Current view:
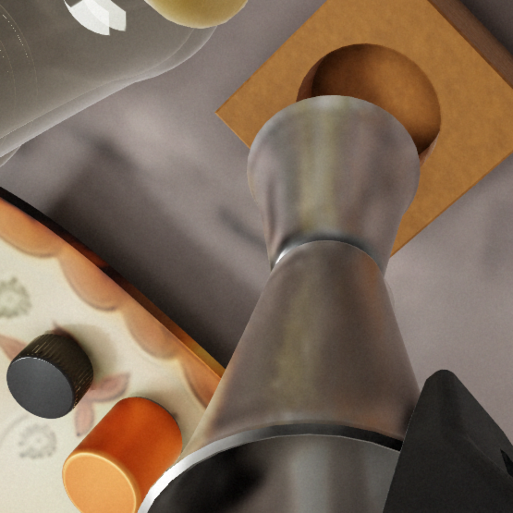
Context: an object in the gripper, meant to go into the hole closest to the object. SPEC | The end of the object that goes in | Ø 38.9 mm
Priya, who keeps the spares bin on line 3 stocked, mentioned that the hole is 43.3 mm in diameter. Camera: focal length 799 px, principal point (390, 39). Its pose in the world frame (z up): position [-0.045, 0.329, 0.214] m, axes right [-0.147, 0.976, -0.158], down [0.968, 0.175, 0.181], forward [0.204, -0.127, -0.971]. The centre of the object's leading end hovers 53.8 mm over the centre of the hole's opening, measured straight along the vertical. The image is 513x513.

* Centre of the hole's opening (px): (367, 116)
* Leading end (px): (334, 171)
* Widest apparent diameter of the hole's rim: 148 px
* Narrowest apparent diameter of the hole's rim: 139 px
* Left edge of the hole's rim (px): (295, 113)
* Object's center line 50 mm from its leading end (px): (323, 330)
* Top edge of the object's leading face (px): (332, 93)
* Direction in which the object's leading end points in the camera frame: [-0.03, -0.39, 0.92]
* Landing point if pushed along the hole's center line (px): (376, 108)
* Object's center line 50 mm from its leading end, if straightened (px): (265, 273)

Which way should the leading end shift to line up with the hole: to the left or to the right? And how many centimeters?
Left, 0.3 cm

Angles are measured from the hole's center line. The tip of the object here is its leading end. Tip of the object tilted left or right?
Left

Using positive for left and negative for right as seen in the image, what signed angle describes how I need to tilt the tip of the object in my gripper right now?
-11°

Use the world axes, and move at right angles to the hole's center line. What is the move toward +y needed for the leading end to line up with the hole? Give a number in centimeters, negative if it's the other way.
-0.2

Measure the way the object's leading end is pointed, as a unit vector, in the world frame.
[-0.18, -0.22, -0.96]

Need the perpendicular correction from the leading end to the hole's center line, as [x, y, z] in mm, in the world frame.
[2.9, -2.3, 0.0]

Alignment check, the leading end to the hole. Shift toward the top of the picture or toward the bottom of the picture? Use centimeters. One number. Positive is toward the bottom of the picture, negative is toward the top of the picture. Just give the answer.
0.2

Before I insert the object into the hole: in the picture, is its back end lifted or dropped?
Dropped

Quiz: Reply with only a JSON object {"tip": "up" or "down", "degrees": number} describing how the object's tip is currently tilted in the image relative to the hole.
{"tip": "up", "degrees": 12}
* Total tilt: 16 deg
